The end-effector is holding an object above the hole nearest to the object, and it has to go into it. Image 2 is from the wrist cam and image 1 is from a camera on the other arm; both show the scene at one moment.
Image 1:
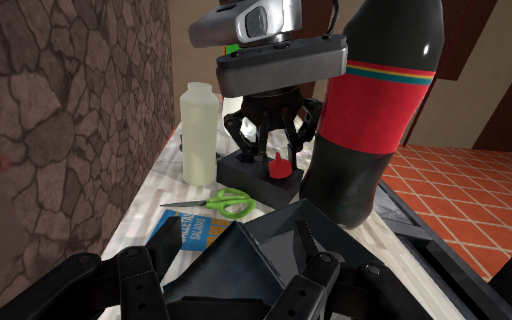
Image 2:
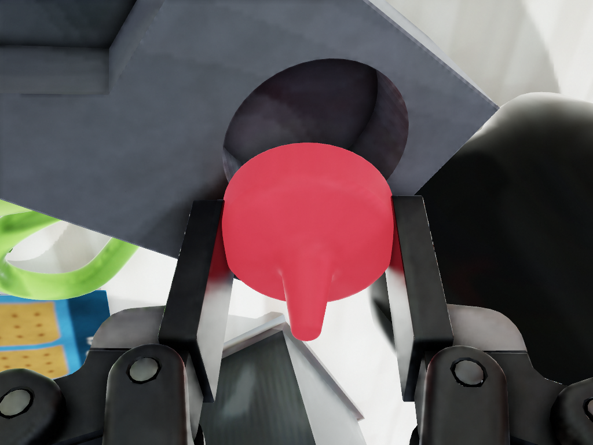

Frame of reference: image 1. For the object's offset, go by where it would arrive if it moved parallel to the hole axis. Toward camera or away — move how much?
13 mm away from the camera.
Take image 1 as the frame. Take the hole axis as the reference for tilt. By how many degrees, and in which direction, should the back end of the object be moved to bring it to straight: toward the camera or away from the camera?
5°, away from the camera
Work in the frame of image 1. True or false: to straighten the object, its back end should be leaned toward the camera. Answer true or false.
false
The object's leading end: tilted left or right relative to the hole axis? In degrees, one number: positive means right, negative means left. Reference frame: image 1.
14
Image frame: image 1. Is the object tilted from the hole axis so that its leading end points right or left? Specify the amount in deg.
Right, 14°
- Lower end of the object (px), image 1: [279, 171]
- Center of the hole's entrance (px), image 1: [279, 170]
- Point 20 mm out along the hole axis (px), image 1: [281, 160]
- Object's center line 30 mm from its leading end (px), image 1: [277, 155]
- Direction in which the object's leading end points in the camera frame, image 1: [0.15, 0.85, 0.50]
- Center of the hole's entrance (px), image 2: [318, 149]
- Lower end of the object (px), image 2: [308, 212]
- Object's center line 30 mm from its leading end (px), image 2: [306, 316]
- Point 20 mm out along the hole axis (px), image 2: [345, 205]
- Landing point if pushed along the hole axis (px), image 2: [301, 195]
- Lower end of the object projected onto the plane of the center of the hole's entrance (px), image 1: [278, 174]
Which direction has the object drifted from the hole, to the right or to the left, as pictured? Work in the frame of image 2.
It has drifted to the left.
